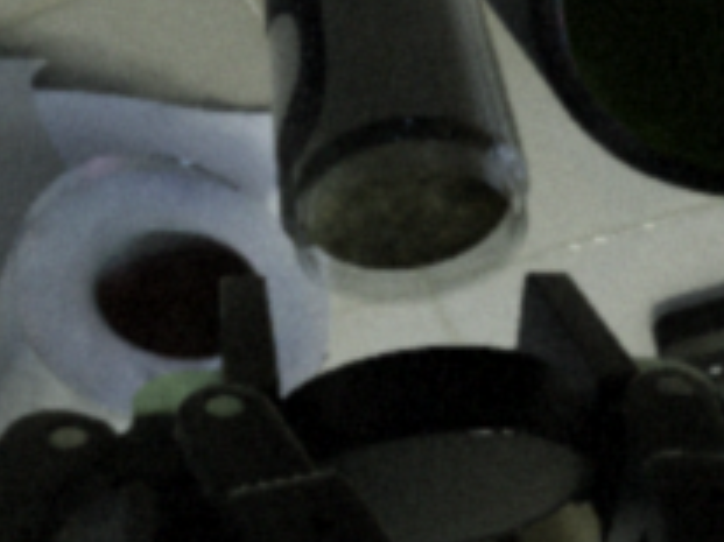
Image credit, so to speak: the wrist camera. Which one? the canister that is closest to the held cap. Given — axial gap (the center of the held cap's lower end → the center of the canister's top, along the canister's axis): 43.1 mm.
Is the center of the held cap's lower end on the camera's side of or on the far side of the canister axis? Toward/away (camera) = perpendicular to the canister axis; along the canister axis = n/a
camera's side
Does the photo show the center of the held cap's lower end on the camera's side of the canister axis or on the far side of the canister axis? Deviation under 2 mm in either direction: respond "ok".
camera's side
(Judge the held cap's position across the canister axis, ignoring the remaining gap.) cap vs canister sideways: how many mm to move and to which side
2.7 mm, right
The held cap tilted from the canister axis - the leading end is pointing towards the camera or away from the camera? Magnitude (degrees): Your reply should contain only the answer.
towards, 1°
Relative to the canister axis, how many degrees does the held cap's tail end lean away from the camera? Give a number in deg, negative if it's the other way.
1
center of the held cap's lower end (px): [421, 424]
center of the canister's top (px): [408, 215]
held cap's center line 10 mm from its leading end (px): [429, 489]
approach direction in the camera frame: [-0.04, -0.82, 0.58]
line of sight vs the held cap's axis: 65°
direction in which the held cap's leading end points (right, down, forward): [-0.03, -0.83, 0.56]
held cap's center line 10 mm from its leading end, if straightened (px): [429, 488]
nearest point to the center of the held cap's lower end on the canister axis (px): [443, 444]
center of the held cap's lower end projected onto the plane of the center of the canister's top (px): [387, 188]
